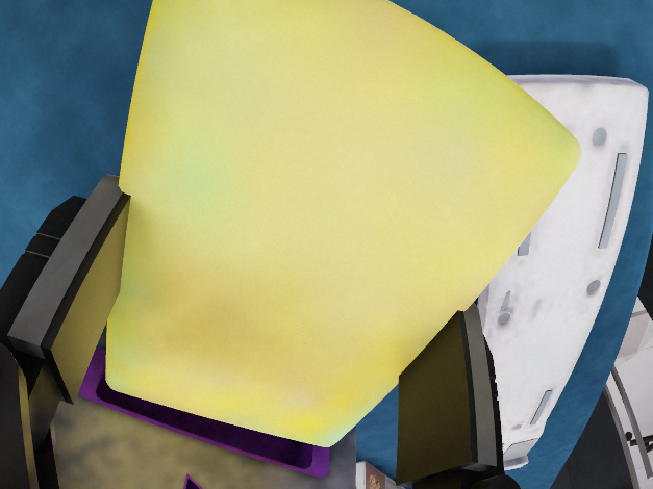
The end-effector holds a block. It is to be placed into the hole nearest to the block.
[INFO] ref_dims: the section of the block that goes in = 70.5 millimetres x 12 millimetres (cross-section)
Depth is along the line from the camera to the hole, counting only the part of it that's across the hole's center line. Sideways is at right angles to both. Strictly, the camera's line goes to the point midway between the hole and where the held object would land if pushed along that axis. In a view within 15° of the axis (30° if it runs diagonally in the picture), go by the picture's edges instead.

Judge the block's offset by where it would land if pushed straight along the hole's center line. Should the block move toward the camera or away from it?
toward
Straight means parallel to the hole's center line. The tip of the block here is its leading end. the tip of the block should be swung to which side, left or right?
left
